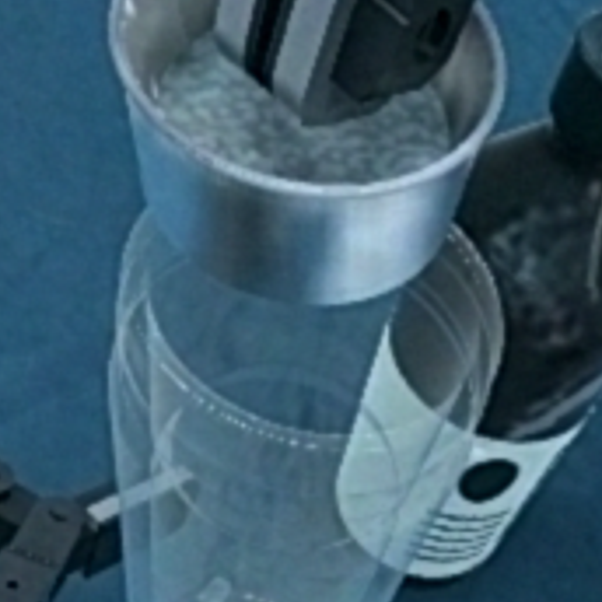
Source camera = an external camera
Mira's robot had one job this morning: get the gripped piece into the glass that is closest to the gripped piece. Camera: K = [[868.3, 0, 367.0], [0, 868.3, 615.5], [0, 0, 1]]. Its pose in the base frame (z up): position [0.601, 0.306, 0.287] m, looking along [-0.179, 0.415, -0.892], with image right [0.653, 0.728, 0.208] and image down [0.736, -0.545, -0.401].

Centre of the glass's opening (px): x=321, y=290
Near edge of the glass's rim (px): x=297, y=428
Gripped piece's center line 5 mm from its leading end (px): x=303, y=148
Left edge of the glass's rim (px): x=148, y=248
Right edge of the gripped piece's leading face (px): x=454, y=209
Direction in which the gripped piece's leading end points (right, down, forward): [-0.15, 0.34, 0.93]
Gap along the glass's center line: 1.1 cm
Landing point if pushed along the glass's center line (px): x=291, y=235
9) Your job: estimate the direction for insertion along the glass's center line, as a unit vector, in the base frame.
[0.00, 0.00, -1.00]
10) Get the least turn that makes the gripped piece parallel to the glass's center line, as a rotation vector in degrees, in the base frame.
[-6, -1, 0]
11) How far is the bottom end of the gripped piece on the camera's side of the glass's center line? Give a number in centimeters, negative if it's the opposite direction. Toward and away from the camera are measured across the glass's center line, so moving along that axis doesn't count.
-1.0
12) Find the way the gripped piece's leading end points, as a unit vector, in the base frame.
[-0.01, 0.10, -1.00]
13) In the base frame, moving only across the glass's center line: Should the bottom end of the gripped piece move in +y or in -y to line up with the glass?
-y
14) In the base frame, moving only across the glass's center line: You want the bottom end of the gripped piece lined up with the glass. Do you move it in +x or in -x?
+x
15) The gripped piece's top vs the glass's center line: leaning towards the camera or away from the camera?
Towards
